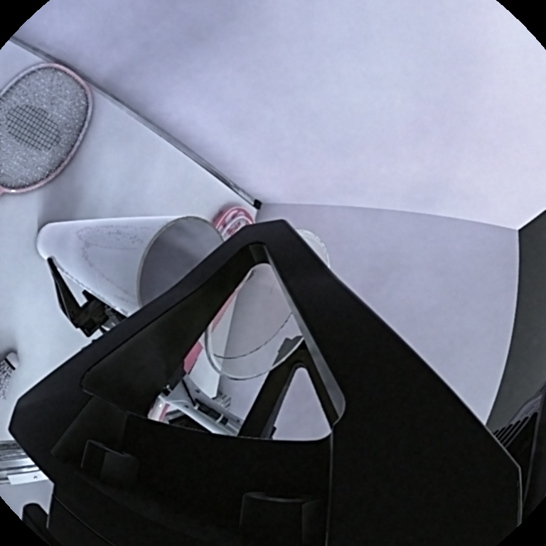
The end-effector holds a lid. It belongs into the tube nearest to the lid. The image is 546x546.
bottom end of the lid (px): (257, 297)
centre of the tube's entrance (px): (191, 280)
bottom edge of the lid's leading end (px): (229, 358)
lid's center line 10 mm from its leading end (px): (274, 308)
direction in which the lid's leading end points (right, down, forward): [-0.69, -0.36, 0.62]
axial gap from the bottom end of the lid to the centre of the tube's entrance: 40 mm
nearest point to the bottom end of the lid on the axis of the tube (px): (257, 296)
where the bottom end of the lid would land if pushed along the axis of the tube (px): (191, 281)
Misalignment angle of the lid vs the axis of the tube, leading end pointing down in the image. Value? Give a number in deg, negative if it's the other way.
-15.6
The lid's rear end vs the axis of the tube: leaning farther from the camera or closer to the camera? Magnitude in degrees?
closer, 10.9°
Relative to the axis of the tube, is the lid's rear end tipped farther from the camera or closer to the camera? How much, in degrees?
closer, 10.9°
